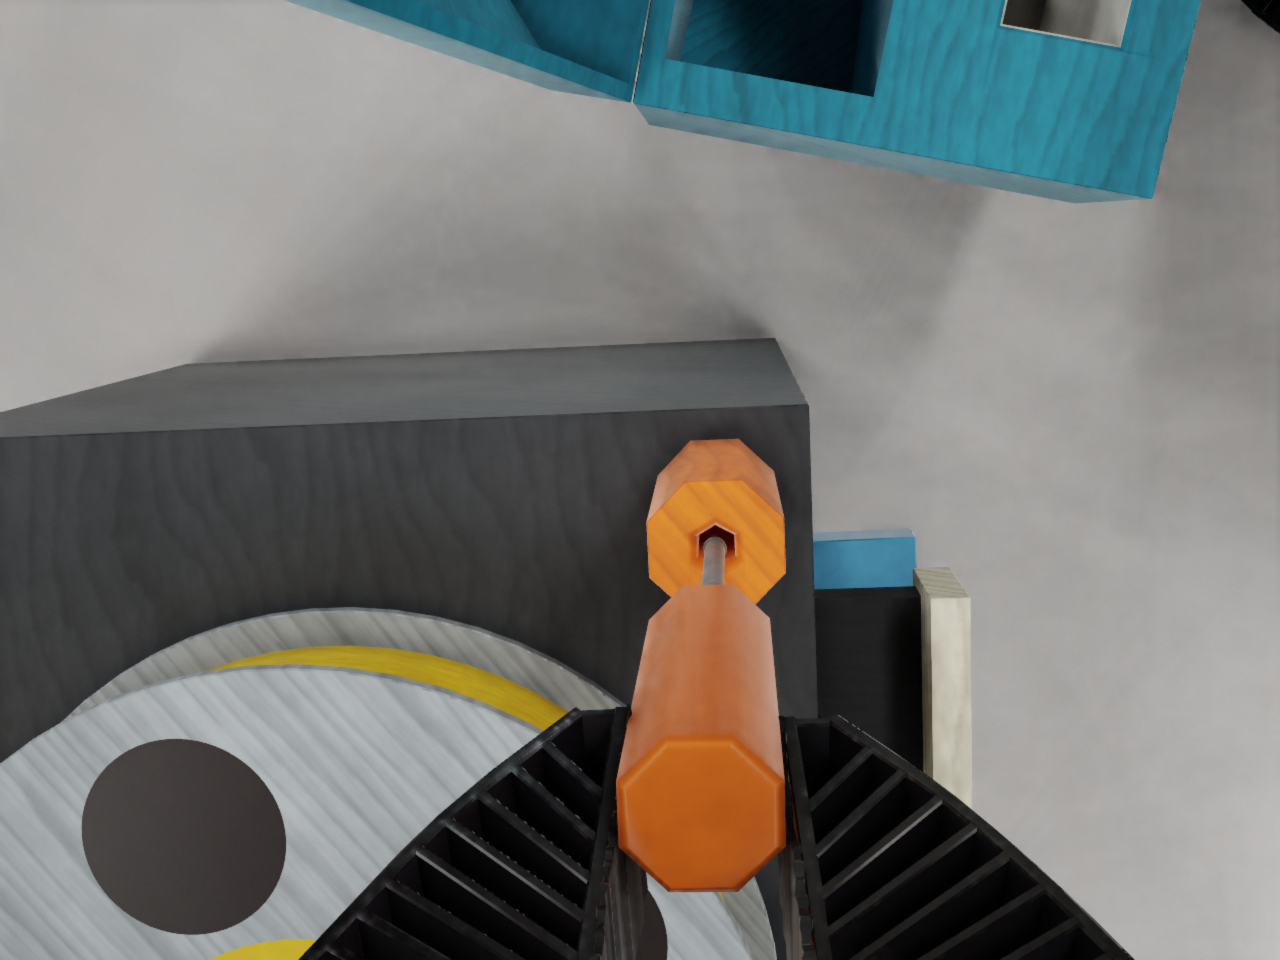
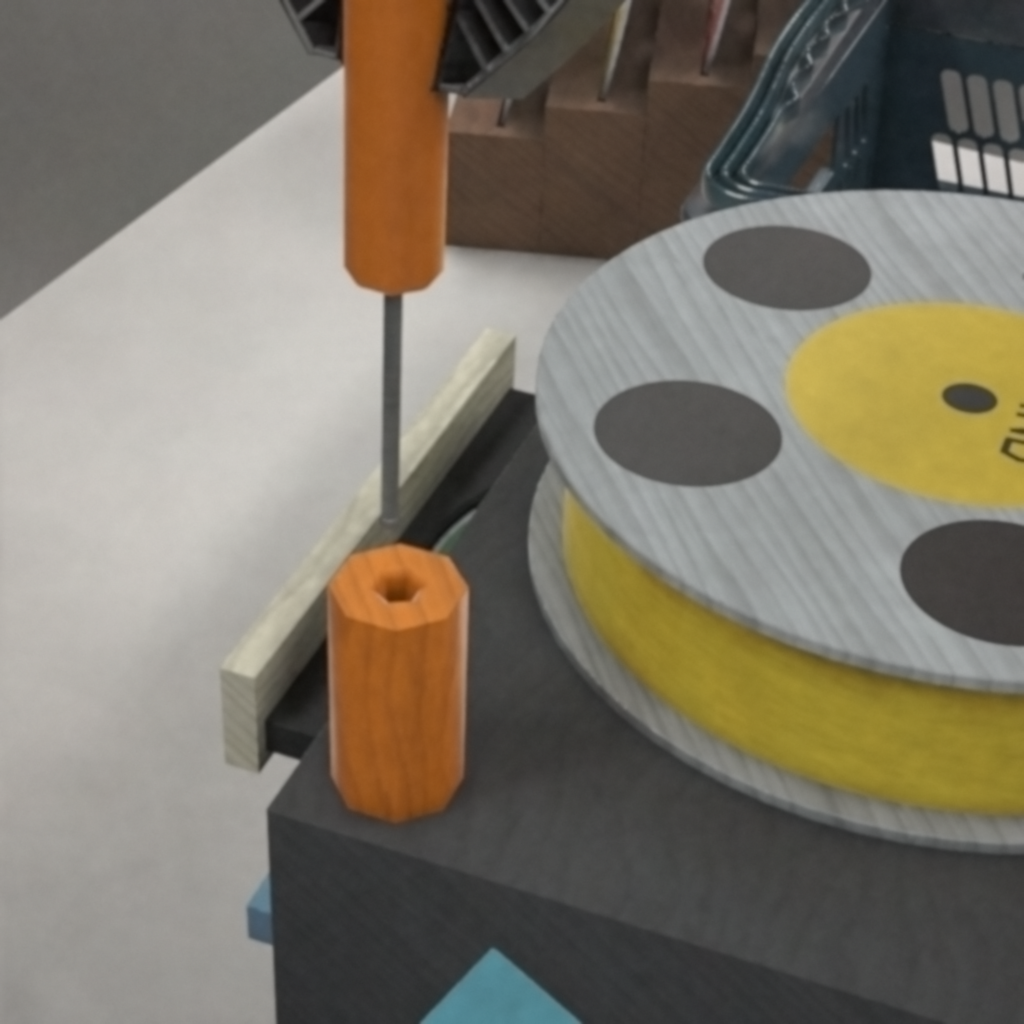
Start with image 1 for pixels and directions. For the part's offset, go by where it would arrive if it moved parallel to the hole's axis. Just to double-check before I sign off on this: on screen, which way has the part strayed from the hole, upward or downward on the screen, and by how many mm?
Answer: Upward, 4 mm

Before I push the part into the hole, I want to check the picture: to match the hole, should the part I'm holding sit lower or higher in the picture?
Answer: lower
